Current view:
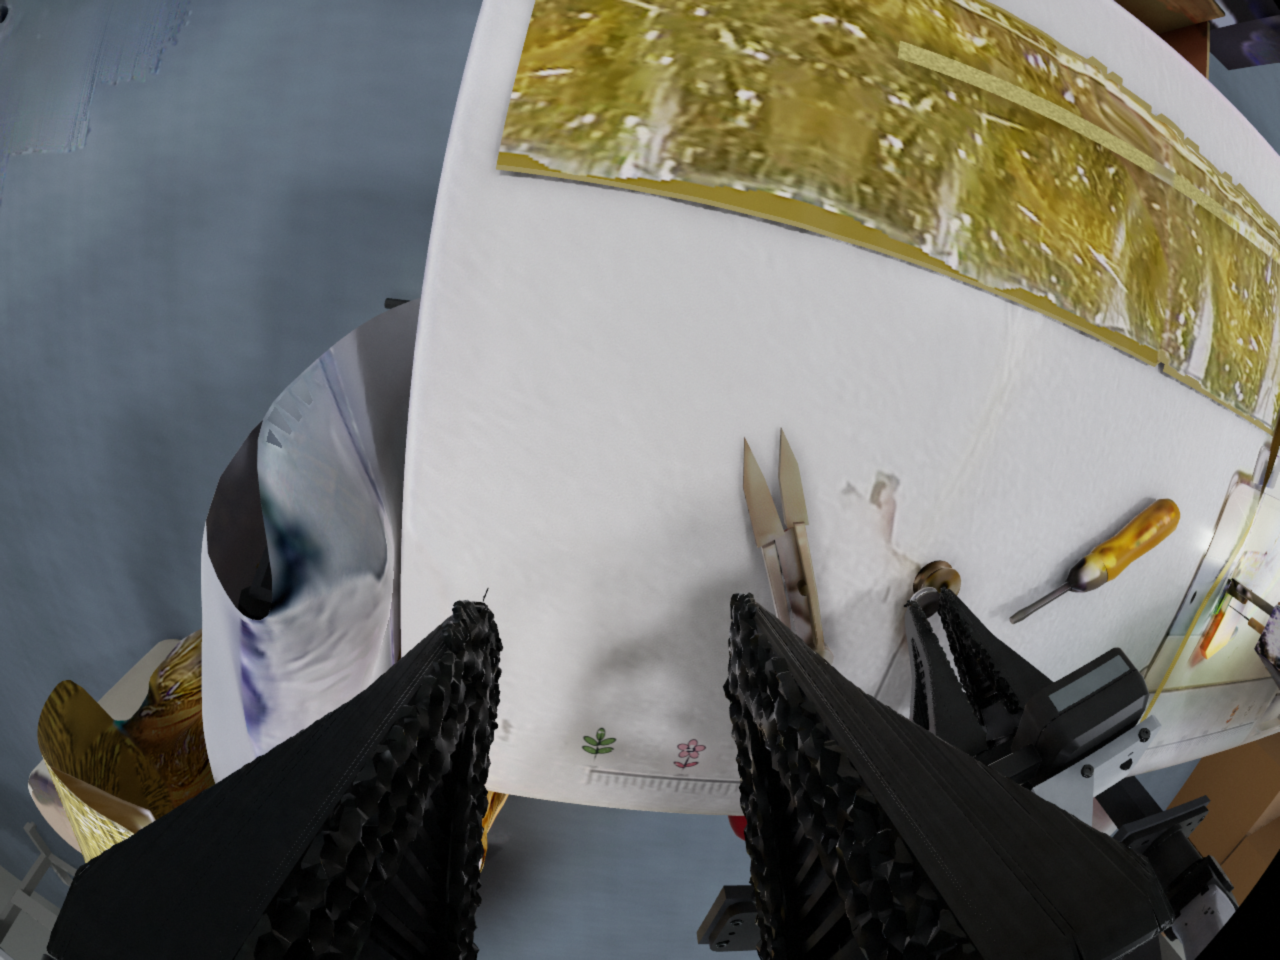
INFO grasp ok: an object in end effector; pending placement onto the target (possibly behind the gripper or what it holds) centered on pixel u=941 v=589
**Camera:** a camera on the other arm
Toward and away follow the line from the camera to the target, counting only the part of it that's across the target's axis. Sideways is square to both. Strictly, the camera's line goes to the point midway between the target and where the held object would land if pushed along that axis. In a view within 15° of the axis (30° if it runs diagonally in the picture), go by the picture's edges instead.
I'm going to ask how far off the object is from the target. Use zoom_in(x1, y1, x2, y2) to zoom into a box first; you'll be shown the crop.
zoom_in(850, 540, 990, 680)
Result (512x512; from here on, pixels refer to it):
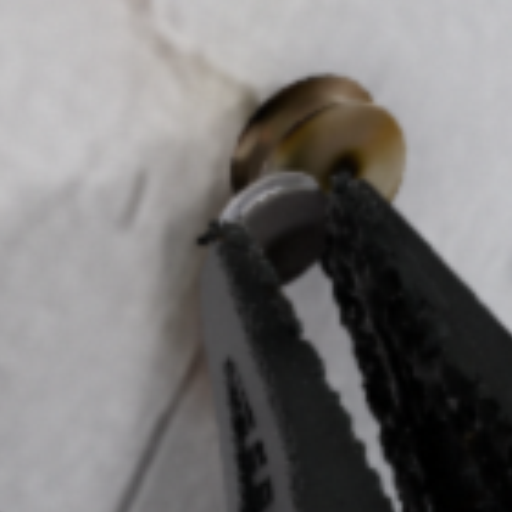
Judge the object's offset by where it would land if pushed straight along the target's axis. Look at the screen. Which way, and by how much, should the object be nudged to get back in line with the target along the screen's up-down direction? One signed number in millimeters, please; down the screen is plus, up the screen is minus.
-10.3 mm
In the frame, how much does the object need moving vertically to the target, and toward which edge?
10.3 mm, toward the top edge
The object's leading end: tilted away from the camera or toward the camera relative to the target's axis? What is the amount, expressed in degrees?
6.3 degrees toward
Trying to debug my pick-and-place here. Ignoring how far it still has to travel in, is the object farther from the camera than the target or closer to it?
Closer
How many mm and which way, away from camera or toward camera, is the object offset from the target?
5.7 mm toward the camera.
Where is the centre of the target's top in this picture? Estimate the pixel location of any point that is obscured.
[333, 181]
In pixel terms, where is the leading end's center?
[266, 223]
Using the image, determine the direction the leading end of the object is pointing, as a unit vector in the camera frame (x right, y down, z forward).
[-0.08, -0.44, 0.89]
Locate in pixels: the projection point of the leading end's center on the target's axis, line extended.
[343, 192]
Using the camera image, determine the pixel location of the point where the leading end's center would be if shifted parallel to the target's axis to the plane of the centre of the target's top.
[257, 212]
